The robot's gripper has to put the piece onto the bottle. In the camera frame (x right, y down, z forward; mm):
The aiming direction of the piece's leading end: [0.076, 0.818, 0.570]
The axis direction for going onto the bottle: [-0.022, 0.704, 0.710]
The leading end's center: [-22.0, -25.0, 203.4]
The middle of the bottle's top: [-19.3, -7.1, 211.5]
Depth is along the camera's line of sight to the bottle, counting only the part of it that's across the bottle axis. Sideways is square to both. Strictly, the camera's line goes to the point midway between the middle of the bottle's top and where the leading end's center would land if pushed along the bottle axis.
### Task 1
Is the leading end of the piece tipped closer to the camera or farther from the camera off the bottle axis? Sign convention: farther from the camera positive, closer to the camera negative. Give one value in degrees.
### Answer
-11

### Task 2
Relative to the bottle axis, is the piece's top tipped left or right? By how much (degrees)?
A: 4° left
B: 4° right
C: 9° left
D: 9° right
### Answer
A

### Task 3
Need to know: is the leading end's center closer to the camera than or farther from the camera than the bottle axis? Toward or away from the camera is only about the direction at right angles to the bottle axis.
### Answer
farther

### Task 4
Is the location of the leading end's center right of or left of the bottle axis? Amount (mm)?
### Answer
left, 2.3 mm
